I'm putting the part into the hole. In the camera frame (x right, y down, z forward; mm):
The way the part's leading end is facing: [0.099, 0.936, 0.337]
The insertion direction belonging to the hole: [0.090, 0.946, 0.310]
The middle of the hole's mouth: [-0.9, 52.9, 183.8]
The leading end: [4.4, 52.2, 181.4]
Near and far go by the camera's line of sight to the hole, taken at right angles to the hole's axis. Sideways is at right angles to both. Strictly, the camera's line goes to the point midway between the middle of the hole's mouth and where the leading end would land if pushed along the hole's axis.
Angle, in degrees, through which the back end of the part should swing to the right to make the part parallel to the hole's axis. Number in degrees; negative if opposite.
0.6

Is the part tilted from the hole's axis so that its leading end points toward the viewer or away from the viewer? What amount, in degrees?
1.7° away

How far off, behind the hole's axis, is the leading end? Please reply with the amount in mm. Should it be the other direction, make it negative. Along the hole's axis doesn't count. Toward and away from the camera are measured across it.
-2.4

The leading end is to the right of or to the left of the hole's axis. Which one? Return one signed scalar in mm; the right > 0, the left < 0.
5.2
